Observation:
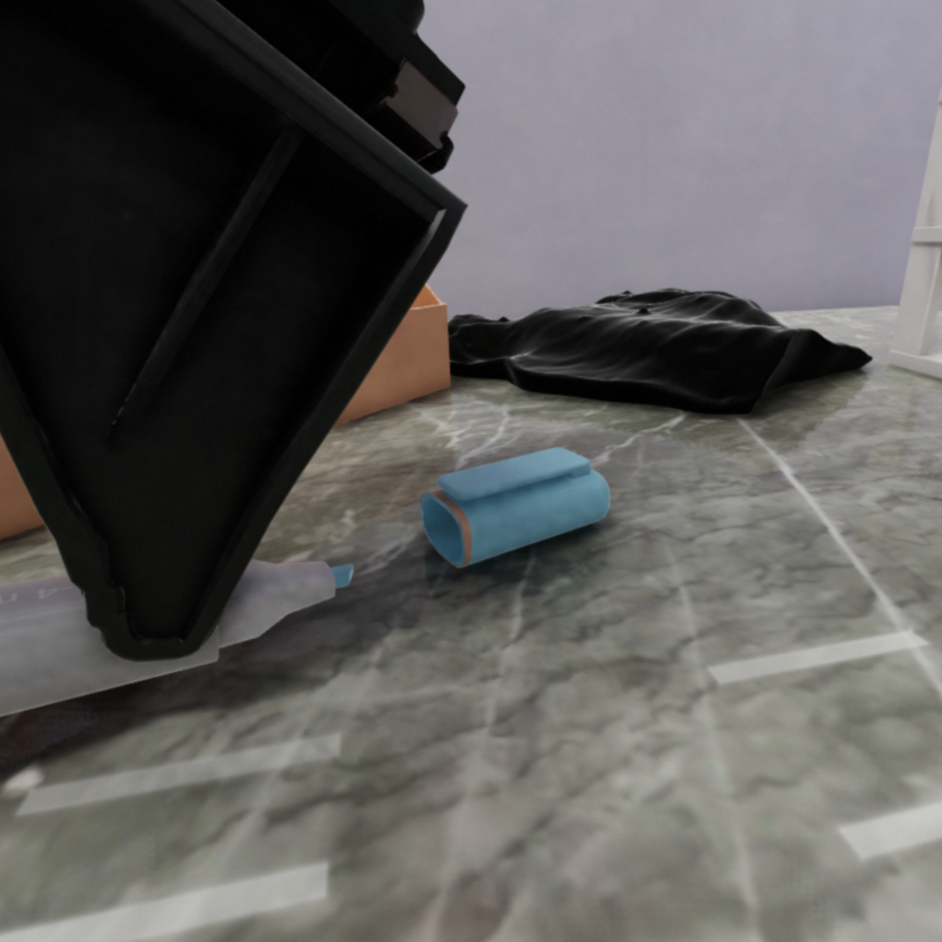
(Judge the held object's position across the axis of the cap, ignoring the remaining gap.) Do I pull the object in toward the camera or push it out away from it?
Push it out away from the camera, 8.4 mm.
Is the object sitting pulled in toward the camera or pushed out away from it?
Pulled in toward the camera, 8.4 mm.
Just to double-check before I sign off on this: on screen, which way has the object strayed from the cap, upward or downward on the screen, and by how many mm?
Downward, 3.4 mm
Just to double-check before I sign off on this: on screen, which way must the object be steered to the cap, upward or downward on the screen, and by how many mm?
Upward, 3.4 mm
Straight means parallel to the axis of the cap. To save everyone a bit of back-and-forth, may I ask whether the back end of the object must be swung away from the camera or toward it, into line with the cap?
Away
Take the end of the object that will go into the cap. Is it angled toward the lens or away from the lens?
Away from the lens
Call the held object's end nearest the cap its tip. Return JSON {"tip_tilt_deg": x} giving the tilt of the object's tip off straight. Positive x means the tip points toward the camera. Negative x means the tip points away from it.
{"tip_tilt_deg": -6}
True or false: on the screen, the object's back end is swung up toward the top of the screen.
True
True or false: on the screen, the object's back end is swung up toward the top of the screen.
True
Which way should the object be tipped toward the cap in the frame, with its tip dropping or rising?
rising
